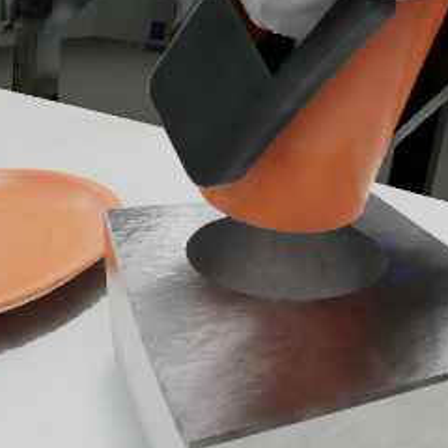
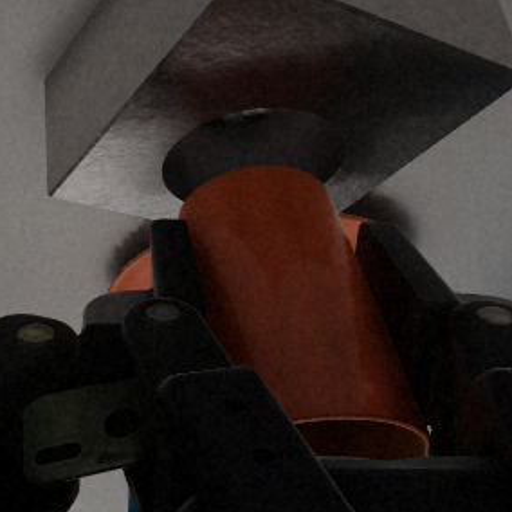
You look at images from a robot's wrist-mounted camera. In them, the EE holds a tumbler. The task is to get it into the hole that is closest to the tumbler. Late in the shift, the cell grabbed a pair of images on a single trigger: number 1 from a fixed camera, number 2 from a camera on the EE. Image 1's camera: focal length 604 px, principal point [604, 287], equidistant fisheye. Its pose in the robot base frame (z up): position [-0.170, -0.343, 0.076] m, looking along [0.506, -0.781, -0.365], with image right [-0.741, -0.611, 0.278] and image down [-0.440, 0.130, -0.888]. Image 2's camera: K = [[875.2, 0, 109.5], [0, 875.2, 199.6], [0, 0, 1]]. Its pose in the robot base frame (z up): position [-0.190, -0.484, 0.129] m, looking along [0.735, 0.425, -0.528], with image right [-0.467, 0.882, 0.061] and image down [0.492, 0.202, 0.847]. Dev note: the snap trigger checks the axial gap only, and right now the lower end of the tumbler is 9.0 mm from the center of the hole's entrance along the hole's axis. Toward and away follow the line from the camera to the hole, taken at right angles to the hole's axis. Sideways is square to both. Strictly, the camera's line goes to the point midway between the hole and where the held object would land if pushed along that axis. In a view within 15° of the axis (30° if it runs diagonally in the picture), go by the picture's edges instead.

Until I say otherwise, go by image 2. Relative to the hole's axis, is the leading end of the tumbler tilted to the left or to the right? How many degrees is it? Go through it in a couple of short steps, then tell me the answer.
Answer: Leading end at [252, 212]
30 mm back along its center line: [280, 345]
If it were straight, that would be at [277, 352]
The difference has a component of 4.4 px to the right
At about 5.62 px/mm, that's 4.4 / 5.62 = 0.8 mm
Its rear end leans asin(0.8 / 30) = 2° that way, so its leading end points to the left
So: 2 deg left
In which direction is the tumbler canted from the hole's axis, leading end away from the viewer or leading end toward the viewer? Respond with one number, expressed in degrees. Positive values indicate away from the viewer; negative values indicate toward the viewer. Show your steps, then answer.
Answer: If it were straight, the tumbler would be seen about 60° from end-on
It's seen about 54° from end-on
Its rear end leans 60 - 54 = 6° toward the viewer, so its leading end points away from the viewer
So: 6
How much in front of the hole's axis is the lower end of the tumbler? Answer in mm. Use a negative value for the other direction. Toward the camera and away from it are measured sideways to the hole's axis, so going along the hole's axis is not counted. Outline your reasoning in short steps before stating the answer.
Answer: Image 2: leading end at [252, 212], hole at [252, 164]
Image 1: leading end at [280, 194], hole at [287, 249]
Let g be the gap along the axis, d the offset away from image 2's camera, and s the offset to the right in image 2
s ≈ -1.6 mm
In image 2 it looks 9.3 mm out along the axis: 0.84 g + 0.54 d = 9.3
In image 1 it looks -2.2 mm across the axis (right is positive): -0.91 d - 0.42 s = -2.2
Solving: g = 9.0 mm, d = 3.2 mm
So: -3.2
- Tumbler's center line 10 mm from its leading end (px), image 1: [291, 139]
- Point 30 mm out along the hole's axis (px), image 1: [309, 77]
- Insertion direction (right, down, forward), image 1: [-0.28, 0.89, 0.37]
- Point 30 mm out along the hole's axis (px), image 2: [276, 299]
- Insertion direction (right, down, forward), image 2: [-0.06, -0.85, 0.53]
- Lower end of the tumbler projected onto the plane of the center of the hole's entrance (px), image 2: [246, 174]
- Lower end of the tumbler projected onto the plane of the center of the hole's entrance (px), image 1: [275, 242]
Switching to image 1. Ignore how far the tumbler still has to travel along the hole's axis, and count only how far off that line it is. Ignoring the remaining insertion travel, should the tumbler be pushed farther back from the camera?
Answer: No.
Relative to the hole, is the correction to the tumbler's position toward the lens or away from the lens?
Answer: Toward the lens
